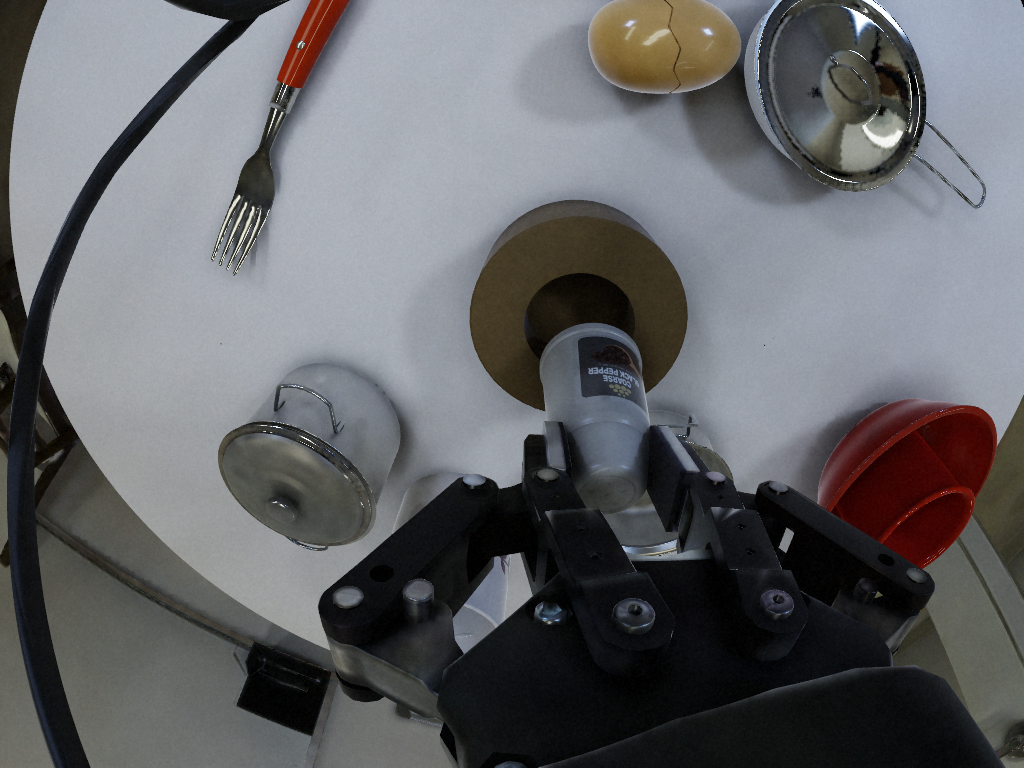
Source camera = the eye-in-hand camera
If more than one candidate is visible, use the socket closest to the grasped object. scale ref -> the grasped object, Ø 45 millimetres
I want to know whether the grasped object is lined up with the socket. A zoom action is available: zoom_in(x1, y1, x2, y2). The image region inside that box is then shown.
zoom_in(460, 220, 780, 540)
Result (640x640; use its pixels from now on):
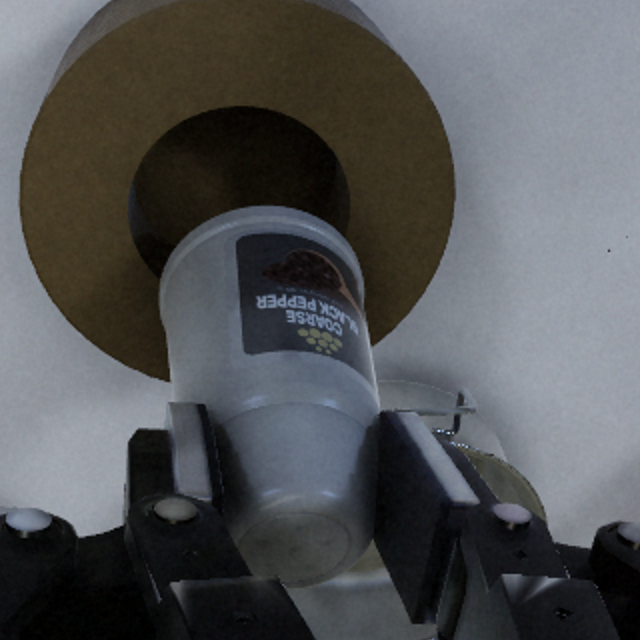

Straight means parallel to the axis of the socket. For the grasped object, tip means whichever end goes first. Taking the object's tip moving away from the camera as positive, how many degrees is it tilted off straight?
-7°

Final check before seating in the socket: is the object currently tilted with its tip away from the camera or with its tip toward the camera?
It is tilted with its tip 7° toward the camera.

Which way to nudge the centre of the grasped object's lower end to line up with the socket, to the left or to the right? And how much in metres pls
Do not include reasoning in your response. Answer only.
left, 0.0023 m

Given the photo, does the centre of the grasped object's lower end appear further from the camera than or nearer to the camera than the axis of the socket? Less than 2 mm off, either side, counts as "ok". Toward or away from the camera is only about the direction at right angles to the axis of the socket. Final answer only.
further

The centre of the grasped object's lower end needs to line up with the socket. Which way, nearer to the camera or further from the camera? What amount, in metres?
nearer, 0.0169 m
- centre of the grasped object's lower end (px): [260, 289]
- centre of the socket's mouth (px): [239, 212]
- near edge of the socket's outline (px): [224, 107]
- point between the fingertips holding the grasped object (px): [283, 455]
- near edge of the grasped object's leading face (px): [249, 203]
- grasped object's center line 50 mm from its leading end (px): [282, 454]
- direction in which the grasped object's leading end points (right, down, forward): [0.05, -0.63, 0.78]
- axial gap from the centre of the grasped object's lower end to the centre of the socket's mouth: 0.0052 m
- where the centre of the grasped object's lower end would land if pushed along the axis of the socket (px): [259, 278]
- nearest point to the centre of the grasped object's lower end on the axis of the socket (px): [241, 222]
